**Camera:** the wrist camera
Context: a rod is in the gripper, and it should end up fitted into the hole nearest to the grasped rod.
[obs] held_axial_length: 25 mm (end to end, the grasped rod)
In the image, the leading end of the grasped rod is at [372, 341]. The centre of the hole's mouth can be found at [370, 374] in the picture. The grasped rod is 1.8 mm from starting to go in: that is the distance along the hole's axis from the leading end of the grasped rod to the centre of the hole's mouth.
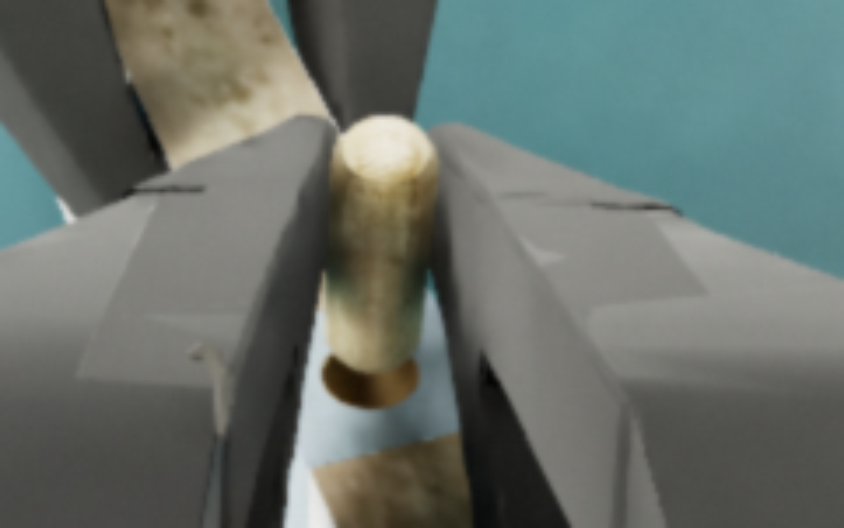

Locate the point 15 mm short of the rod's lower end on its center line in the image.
[380, 230]

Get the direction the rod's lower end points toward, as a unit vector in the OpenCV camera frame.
[0.01, 0.57, 0.82]

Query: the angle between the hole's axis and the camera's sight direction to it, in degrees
46

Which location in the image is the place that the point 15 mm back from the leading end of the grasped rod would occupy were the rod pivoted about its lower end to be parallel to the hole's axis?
[373, 200]

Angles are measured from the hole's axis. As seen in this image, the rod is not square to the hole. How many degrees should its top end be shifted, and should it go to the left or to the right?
2 degrees, to the left

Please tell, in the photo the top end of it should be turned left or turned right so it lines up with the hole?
left

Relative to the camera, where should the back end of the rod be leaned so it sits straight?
Away from the camera

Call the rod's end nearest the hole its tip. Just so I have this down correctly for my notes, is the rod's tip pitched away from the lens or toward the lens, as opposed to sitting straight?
Away

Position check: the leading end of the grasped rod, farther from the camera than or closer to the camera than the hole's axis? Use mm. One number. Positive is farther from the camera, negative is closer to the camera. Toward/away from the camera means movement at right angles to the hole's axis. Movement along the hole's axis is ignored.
2.1
